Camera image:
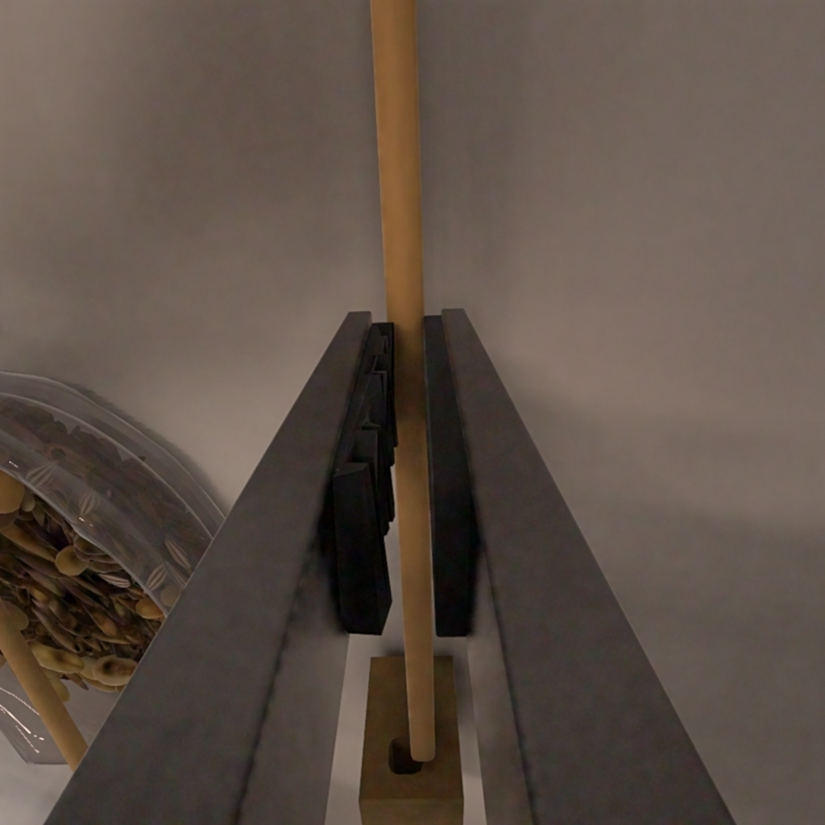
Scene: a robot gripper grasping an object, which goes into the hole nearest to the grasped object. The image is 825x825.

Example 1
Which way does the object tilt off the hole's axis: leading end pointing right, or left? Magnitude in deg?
0 degrees
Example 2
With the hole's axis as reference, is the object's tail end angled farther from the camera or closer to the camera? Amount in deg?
Closer, 1 degree
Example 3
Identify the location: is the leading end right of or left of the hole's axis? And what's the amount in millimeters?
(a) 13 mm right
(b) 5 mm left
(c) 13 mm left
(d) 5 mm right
d
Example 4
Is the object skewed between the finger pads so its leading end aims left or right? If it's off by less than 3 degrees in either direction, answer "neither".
neither
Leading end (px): (423, 750)
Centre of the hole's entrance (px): (405, 755)
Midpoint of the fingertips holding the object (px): (408, 367)
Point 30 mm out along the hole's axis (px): (401, 691)
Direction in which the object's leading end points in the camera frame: [0.03, 0.88, 0.47]
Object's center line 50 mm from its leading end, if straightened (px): (418, 634)
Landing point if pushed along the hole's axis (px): (423, 754)
